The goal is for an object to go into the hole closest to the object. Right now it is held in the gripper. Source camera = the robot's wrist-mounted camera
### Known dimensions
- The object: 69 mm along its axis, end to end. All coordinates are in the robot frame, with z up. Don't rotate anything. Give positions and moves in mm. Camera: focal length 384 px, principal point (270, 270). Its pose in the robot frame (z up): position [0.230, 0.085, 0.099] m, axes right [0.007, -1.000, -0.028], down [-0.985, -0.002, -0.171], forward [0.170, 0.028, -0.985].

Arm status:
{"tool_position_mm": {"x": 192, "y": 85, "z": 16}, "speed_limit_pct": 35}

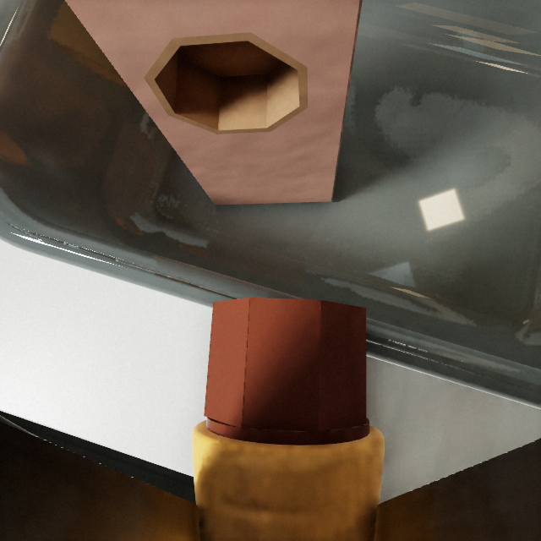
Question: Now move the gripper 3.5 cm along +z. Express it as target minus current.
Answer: {"x": 0, "y": 0, "z": 35}
